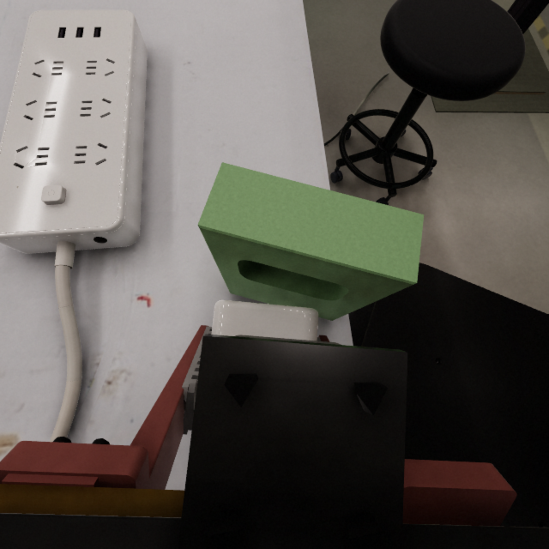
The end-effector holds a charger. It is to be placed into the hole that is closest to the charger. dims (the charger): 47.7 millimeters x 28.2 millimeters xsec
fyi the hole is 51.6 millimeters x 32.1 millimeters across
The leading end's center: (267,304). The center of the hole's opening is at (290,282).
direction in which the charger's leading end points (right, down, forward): [0.09, -0.99, 0.11]
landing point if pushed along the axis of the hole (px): (274,280)
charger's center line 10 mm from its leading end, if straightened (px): (262,324)
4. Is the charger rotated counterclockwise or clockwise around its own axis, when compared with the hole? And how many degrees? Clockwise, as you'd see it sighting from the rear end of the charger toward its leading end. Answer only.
2° counterclockwise
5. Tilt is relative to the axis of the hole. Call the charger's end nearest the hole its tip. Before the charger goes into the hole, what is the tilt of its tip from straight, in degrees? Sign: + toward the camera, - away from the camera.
+11°
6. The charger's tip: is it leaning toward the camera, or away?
toward
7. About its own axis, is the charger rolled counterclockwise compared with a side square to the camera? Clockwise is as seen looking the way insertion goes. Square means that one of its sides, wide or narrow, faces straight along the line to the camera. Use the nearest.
yes
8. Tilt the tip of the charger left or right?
Right
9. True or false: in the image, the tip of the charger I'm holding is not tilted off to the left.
False
